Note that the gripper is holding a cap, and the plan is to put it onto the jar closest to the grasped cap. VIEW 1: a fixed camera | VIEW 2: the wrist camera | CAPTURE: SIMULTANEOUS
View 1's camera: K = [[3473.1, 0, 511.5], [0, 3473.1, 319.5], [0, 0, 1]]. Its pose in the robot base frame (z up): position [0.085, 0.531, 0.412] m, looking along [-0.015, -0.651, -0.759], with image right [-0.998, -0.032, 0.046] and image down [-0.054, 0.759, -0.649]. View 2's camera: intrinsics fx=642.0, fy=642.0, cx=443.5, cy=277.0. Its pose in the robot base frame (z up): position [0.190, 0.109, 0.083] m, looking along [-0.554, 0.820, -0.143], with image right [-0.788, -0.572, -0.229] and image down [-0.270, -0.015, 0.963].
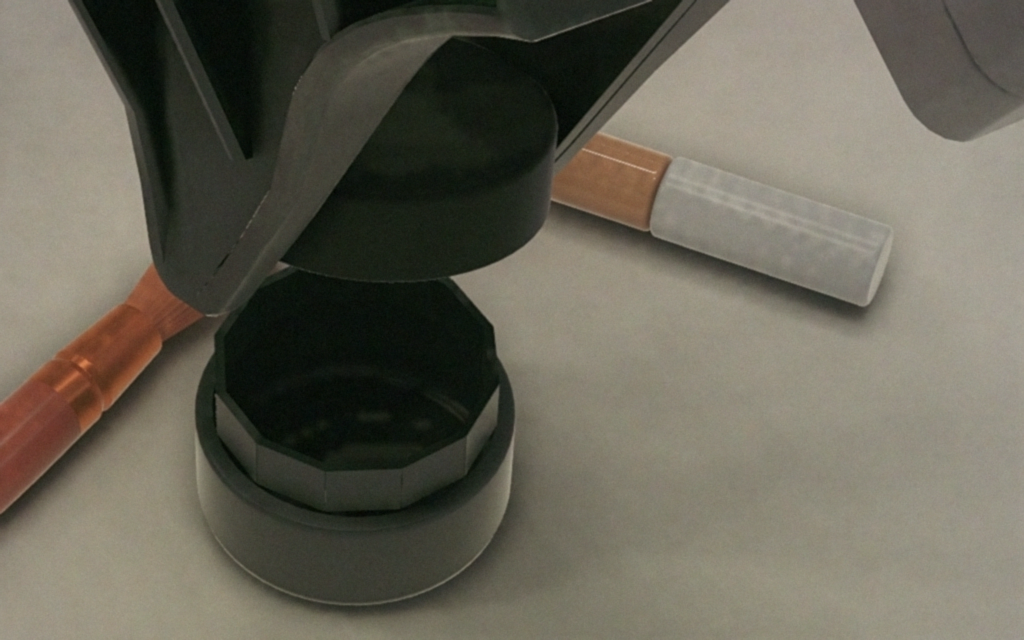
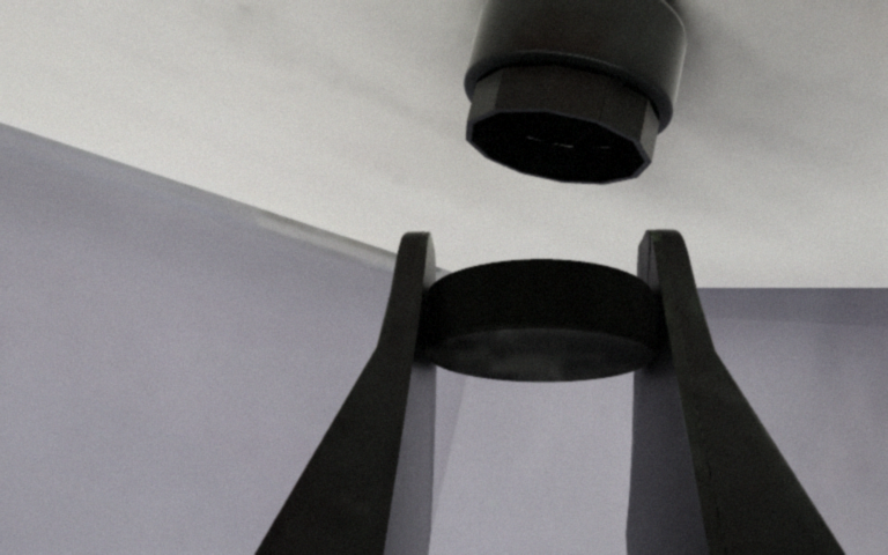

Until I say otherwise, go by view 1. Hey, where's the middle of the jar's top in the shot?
(355,359)

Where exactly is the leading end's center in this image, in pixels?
(376,190)

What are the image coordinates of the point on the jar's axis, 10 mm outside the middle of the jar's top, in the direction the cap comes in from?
(356,313)

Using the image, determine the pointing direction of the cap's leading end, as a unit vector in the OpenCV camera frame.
[-0.08, 0.83, 0.55]

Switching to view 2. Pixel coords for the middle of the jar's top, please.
(554,150)

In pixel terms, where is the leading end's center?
(536,299)

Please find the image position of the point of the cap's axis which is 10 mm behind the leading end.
(537,345)

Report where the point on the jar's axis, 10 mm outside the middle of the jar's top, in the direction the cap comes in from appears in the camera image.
(545,193)

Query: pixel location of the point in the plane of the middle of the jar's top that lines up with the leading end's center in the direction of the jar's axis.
(568,153)

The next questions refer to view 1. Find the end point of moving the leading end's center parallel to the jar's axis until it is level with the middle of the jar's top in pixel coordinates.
(372,348)

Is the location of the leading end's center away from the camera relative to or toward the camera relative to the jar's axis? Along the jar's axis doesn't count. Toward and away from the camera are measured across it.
Away

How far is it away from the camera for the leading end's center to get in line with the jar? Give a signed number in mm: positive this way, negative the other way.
-2.0

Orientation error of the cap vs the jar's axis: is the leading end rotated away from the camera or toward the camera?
Toward
